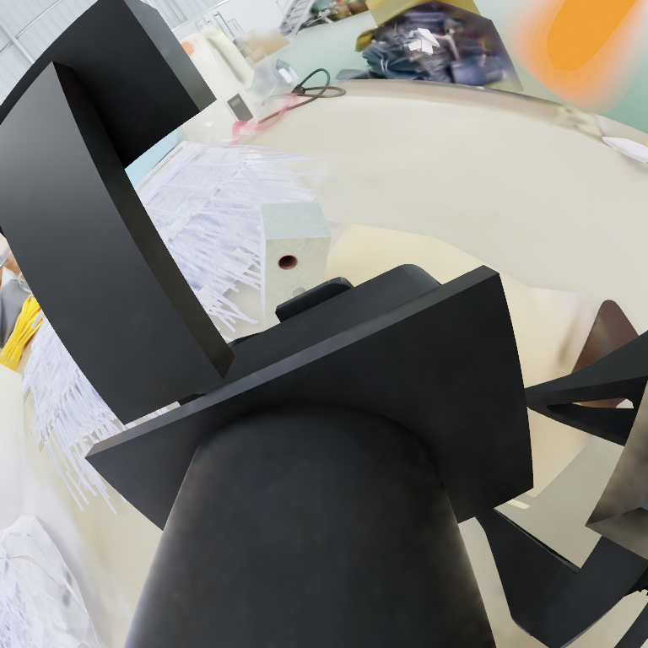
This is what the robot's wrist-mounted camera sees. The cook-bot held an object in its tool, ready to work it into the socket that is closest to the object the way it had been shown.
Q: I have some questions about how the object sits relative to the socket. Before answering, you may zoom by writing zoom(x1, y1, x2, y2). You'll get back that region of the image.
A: zoom(250, 220, 350, 320)
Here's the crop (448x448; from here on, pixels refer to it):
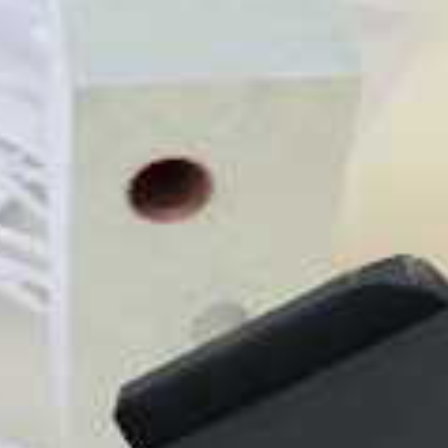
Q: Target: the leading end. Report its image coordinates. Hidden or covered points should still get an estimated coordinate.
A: (217, 325)
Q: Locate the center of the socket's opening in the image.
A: (169, 190)
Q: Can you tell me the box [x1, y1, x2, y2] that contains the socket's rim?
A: [129, 159, 210, 219]
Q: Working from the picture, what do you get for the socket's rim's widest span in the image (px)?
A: 81 px
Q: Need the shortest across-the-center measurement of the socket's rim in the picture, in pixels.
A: 59 px
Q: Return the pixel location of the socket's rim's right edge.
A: (209, 181)
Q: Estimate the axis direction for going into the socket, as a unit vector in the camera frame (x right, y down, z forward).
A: [-0.20, -0.79, 0.58]
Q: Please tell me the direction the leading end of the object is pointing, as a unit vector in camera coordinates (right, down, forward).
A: [-0.42, -0.71, 0.57]
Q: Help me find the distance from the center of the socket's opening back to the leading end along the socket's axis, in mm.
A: 23 mm
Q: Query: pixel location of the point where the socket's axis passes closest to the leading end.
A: (194, 318)
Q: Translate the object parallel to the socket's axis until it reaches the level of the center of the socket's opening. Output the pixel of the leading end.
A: (190, 196)
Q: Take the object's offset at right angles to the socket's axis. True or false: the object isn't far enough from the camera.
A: False
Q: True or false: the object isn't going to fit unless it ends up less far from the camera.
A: True
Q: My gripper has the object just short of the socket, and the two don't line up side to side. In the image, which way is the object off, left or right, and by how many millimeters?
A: Right, 3 mm
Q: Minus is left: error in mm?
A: 3 mm
